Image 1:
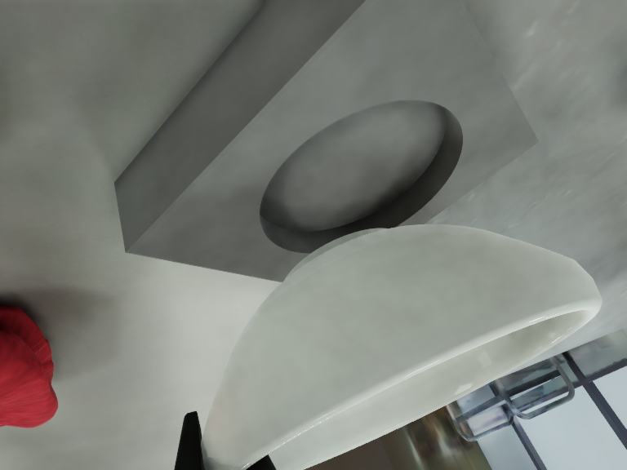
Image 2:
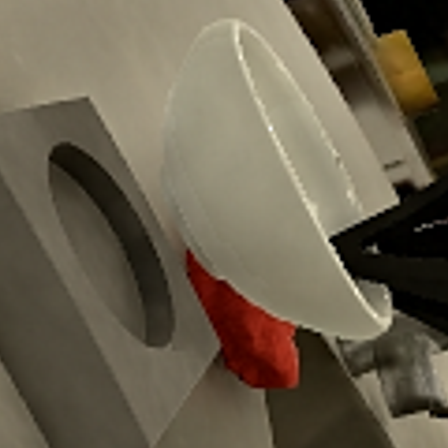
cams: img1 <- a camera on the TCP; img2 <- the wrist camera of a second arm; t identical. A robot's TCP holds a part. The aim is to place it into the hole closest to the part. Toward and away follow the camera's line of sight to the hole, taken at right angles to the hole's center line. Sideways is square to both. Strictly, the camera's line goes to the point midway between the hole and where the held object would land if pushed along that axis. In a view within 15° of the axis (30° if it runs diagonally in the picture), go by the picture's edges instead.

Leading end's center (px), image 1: [343, 269]
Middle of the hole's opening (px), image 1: [363, 190]
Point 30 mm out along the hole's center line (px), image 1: [399, 253]
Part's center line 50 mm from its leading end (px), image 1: [410, 403]
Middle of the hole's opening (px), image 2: [115, 243]
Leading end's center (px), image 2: [194, 220]
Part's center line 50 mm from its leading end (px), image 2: [319, 170]
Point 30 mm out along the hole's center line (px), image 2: [190, 211]
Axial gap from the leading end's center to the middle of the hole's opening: 25 mm
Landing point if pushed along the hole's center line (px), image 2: [135, 245]
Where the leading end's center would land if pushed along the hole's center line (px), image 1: [319, 217]
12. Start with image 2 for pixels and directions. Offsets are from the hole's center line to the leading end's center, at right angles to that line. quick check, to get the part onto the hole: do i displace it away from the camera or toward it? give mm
toward the camera, 20 mm
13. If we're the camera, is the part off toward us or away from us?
away from us
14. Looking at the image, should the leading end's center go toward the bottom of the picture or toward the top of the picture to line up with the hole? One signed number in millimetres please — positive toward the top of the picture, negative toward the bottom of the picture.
4
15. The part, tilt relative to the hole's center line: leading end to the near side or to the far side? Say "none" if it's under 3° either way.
none
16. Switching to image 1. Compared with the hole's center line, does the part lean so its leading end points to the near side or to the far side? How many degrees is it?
Near side, 0.5°
